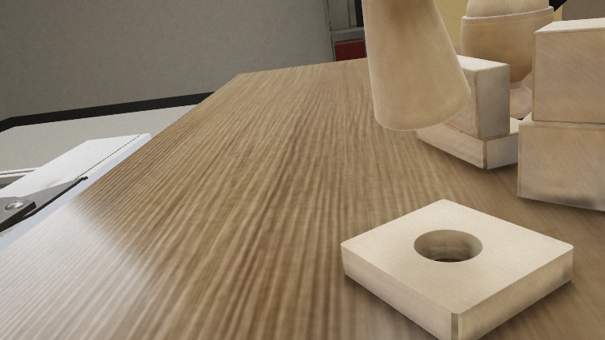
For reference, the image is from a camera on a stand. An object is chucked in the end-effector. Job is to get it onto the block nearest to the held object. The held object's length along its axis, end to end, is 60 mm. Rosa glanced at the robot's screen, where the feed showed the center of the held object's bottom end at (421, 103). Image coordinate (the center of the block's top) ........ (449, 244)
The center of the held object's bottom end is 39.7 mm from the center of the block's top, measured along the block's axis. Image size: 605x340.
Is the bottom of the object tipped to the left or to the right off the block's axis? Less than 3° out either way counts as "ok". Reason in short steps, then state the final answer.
Bottom at (421, 103)
20 mm back along its center line: (403, 32)
If it were straight, that would be at (417, 23)
The difference has a component of 13.7 px to the left
At about 4.31 px/mm, that's 13.7 / 4.31 = 3.2 mm
Its tail end leans asin(3.2 / 20) = 9° that way, so its bottom points to the right
So: right
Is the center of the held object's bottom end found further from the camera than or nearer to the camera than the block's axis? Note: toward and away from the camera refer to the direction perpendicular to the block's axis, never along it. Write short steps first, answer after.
Bottom at (421, 103), block at (449, 244)
Gap along the axis ≈ 39.7 mm
Pushed straight on, it lands at (428, 239)
Its miss has a component of 5.1 px further from the camera
Scale that way ≈ 1.76 px/mm
Offset = 5.1 / 1.76 = 2.9 mm
So: further
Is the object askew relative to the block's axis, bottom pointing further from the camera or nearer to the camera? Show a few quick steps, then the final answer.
If it were straight, the object would be seen about 77° from end-on
It's seen about 61° from end-on
Its tail end leans 77 - 61 = 16° nearer to the camera, so its bottom points further from the camera
So: further
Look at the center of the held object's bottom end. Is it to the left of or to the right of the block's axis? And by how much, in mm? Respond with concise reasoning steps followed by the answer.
Bottom at (421, 103), block at (449, 244)
Gap along the axis ≈ 39.7 mm
Pushed straight on, it lands at (428, 239)
Its miss has a component of 20.3 px to the left
Scale that way ≈ 3.7 px/mm
Offset = 20.3 / 3.7 = 5.5 mm
So: left, 5.5 mm
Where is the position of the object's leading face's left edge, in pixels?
(375, 113)
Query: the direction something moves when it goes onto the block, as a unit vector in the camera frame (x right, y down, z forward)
[0.14, 0.93, 0.34]
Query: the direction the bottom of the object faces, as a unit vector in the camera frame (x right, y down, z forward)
[0.35, 0.77, 0.53]
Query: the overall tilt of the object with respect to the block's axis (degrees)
19°
